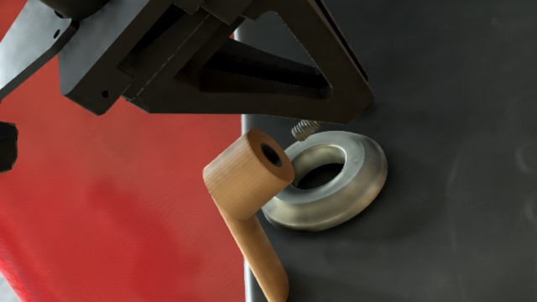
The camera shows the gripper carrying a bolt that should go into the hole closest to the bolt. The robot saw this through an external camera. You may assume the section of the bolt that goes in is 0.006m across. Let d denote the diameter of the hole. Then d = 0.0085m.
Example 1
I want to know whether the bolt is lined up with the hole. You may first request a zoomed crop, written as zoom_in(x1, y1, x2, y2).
zoom_in(250, 100, 350, 200)
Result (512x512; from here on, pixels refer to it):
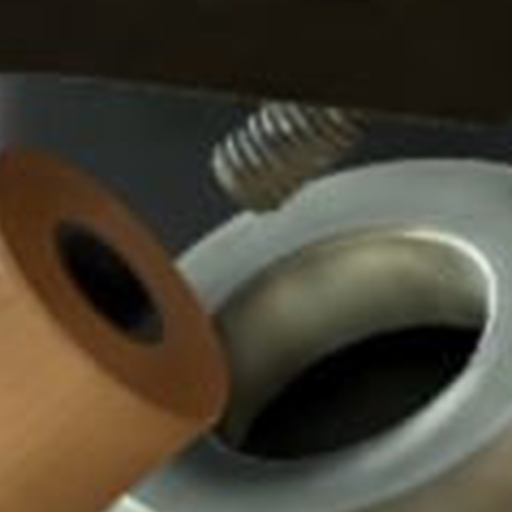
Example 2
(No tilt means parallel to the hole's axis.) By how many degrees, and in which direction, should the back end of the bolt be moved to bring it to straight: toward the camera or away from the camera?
5°, toward the camera
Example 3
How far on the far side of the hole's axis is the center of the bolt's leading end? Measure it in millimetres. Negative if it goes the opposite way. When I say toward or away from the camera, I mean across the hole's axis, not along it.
7.7
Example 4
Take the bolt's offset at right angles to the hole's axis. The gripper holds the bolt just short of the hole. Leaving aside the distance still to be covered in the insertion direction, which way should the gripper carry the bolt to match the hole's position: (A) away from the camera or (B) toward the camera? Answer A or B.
B
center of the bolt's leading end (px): (237, 186)
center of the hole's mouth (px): (108, 283)
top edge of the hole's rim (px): (66, 233)
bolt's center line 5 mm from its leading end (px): (292, 139)
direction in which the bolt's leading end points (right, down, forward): [-0.72, 0.62, 0.30]
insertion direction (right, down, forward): [-0.70, 0.60, 0.38]
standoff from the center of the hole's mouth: 8.3 mm
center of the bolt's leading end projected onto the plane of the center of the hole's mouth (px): (148, 261)
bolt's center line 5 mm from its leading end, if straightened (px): (291, 140)
